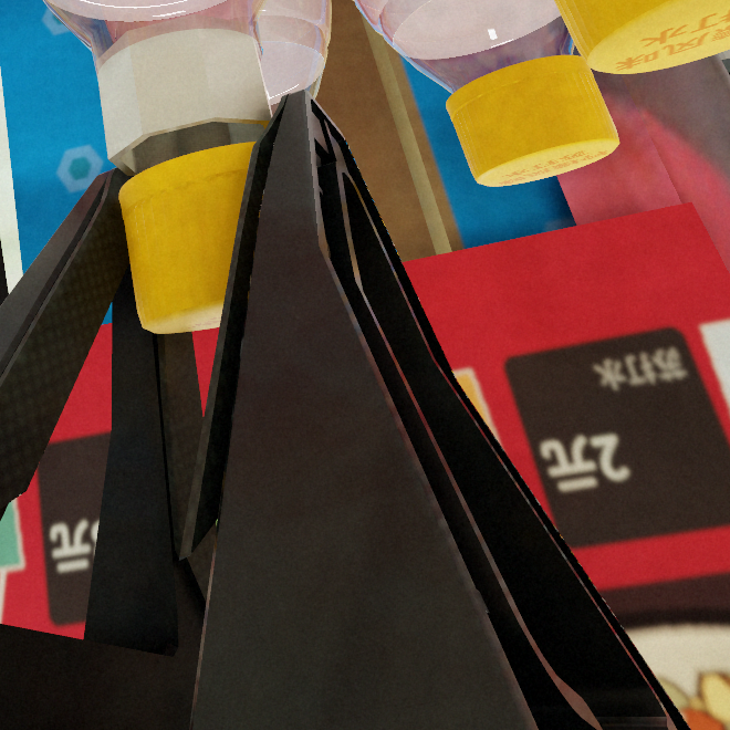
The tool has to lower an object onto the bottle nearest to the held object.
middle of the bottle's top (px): (196, 149)
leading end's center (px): (224, 178)
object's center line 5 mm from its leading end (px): (230, 211)
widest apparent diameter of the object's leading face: 214 px
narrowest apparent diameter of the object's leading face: 57 px
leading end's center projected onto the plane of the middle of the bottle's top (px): (218, 150)
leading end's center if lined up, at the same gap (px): (201, 178)
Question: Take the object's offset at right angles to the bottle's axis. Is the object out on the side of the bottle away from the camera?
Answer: Yes
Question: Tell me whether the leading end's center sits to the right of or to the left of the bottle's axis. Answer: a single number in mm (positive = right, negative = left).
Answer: 3
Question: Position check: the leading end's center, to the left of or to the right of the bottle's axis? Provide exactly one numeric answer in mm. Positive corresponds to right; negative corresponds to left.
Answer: 3
